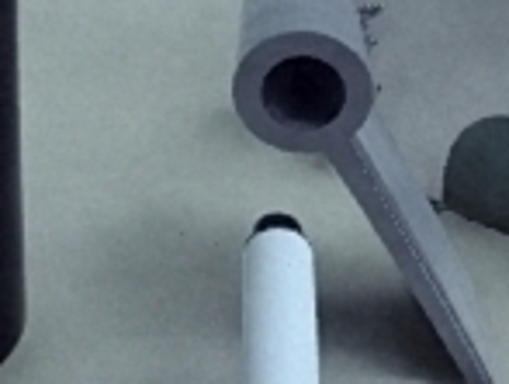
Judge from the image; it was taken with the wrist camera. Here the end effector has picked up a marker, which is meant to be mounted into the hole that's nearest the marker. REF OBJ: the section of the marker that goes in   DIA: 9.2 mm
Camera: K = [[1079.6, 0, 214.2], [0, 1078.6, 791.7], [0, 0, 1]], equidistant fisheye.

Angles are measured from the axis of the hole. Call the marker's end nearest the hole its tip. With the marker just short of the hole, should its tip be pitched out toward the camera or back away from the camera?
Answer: Back away from the camera
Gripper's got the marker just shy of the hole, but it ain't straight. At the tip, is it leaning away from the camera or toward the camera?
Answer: Toward
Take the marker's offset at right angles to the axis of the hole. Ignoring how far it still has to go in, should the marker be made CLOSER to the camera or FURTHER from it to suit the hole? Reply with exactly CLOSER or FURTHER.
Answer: CLOSER
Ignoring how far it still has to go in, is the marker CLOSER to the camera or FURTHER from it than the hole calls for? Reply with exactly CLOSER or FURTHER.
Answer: FURTHER
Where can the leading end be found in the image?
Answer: [277, 230]
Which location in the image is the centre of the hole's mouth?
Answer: [303, 93]
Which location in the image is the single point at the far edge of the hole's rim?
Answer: [303, 130]
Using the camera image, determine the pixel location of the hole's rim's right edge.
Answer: [346, 94]
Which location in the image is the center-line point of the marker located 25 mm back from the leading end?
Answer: [279, 353]
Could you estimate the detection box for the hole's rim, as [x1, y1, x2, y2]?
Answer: [260, 56, 346, 130]
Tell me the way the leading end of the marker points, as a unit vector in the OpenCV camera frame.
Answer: [0.02, -0.93, 0.37]
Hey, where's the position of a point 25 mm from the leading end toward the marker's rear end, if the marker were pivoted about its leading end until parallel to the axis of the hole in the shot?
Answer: [276, 324]
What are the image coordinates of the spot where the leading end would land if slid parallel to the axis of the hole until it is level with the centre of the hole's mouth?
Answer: [277, 186]
